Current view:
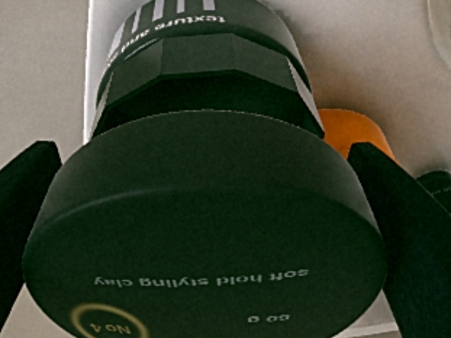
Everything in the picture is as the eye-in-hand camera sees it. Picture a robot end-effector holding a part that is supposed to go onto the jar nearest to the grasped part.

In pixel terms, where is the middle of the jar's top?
[206, 165]

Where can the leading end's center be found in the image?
[205, 238]

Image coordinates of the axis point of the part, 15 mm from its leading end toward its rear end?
[204, 293]

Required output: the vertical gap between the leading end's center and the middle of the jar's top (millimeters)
25.3 mm

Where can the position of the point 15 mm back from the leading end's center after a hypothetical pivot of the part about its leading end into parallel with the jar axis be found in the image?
[206, 298]

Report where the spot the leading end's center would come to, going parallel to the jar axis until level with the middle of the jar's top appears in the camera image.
[203, 157]

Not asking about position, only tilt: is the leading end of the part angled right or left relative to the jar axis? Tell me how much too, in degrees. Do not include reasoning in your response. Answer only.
right, 1°

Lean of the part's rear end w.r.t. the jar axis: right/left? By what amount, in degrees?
left, 1°

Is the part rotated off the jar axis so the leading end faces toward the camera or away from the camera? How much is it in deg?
away, 8°

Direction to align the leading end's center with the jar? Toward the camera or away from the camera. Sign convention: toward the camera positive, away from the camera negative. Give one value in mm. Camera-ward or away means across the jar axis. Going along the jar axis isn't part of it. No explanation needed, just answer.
-3.2

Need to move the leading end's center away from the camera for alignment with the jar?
yes
